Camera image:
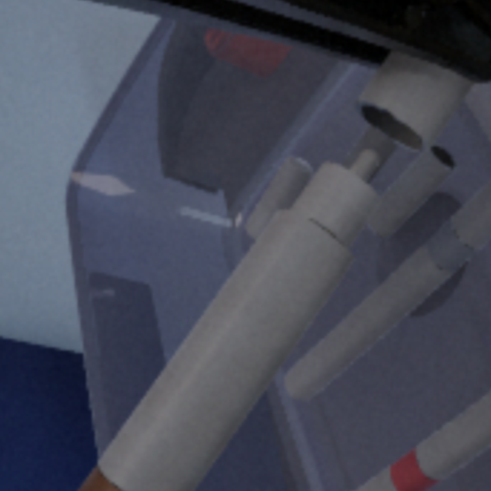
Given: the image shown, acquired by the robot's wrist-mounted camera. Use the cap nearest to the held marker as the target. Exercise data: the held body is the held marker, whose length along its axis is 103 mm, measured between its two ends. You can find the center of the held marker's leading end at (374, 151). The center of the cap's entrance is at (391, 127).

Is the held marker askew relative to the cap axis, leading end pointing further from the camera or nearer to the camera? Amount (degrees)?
Further, 6°
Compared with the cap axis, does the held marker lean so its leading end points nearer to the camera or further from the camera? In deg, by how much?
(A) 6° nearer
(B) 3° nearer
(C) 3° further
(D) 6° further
D
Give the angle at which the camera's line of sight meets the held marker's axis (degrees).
71°
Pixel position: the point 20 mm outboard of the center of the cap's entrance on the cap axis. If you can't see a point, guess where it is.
(316, 237)
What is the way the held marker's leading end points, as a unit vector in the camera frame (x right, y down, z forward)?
[0.57, -0.80, 0.18]
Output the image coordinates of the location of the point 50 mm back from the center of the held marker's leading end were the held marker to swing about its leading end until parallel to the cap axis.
(181, 430)
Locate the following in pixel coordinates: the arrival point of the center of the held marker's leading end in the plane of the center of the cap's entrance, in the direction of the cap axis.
(391, 127)
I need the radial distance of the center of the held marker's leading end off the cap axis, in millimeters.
0.1 mm
